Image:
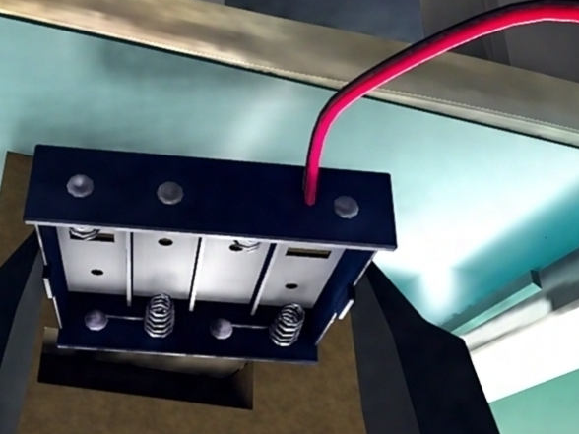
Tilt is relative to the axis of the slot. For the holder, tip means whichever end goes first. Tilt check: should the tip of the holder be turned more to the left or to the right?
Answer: left
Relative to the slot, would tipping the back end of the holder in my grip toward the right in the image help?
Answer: Yes
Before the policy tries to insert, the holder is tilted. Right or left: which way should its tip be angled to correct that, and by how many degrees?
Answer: Left, 14 degrees
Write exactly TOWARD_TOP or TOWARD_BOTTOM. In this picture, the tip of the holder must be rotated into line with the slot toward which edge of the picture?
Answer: TOWARD_TOP
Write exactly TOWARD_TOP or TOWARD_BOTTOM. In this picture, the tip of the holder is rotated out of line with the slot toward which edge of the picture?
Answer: TOWARD_BOTTOM
